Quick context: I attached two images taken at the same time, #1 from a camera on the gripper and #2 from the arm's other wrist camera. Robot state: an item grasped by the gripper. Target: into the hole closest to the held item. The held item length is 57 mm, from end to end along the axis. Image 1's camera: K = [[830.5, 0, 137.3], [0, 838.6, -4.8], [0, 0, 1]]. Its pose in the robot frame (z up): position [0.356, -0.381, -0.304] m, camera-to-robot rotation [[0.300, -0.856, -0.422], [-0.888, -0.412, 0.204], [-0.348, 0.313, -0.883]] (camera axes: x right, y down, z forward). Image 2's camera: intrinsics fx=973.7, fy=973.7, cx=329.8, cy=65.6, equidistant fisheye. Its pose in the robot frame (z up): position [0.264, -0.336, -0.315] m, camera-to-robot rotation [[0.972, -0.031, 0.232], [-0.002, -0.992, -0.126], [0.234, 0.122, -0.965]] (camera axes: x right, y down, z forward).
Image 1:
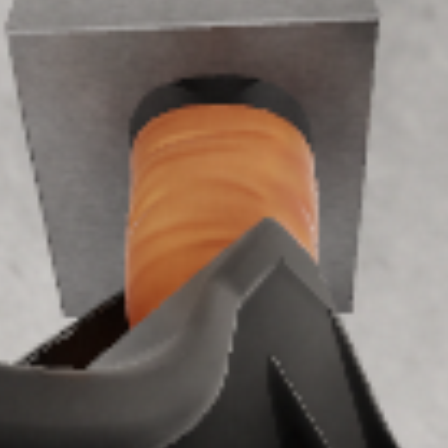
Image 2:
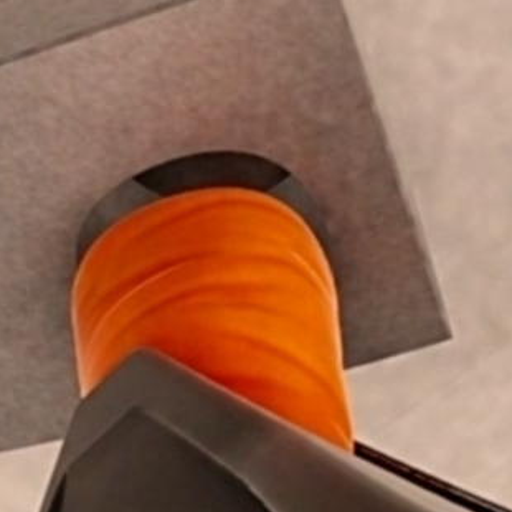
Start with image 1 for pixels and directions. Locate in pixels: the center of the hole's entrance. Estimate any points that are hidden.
(217, 146)
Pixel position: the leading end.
(219, 170)
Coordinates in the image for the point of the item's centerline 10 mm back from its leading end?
(220, 213)
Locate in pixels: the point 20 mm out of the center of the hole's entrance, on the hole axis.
(221, 236)
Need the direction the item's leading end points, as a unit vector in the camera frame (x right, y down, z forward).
[0.08, -0.49, 0.87]
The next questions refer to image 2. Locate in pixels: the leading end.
(203, 291)
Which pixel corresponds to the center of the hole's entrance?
(204, 259)
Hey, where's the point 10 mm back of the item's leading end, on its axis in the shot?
(206, 346)
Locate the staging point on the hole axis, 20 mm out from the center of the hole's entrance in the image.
(202, 375)
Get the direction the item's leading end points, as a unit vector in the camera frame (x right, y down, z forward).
[-0.14, -0.42, 0.90]
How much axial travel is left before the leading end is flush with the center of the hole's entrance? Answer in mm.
6 mm
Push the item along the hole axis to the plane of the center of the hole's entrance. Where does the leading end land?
(204, 260)
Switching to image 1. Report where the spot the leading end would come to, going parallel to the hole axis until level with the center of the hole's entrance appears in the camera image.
(218, 146)
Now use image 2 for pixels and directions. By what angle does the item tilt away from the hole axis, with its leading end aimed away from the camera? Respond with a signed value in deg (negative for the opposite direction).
+3
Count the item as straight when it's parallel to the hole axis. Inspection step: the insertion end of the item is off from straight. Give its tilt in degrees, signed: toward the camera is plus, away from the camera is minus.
-3°
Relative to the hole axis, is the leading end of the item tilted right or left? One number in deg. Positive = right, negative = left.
-3
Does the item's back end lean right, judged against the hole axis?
Yes
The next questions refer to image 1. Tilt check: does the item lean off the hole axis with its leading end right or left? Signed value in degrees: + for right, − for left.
+2
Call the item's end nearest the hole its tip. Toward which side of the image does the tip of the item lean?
Right
